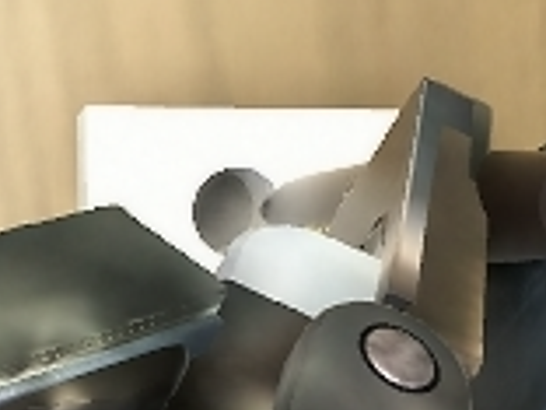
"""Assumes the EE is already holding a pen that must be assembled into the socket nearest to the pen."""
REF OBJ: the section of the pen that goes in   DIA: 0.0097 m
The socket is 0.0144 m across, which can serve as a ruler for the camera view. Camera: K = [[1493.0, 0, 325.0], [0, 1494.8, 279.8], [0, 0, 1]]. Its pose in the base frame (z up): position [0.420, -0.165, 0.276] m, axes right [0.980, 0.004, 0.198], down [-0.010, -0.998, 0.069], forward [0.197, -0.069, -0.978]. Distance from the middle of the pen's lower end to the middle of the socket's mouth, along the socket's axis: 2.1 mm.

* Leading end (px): x=276, y=210
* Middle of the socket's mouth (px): x=237, y=212
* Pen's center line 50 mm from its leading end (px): x=344, y=208
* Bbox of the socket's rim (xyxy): [192, 166, 282, 258]
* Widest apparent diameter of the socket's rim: 92 px
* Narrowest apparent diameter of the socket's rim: 90 px
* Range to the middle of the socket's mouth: 23.7 cm
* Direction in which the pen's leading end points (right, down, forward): [-0.20, -0.04, 0.98]
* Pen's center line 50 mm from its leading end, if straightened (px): x=343, y=219
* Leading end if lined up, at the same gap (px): x=239, y=212
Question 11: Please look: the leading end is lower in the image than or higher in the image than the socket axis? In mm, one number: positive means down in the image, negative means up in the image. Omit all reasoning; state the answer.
0
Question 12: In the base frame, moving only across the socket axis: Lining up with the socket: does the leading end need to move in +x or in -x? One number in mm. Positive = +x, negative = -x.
-6
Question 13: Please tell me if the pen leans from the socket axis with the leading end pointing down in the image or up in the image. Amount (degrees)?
Down, 1 degree
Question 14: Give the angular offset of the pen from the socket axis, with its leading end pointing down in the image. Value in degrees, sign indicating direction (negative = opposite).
1
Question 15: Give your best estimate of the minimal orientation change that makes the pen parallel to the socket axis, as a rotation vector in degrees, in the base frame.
[1, 0, 0]
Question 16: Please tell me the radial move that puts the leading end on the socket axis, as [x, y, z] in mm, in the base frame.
[-5.9, -0.4, 0.0]
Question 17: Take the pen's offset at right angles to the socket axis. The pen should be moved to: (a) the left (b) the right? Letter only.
a
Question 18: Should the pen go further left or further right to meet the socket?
left
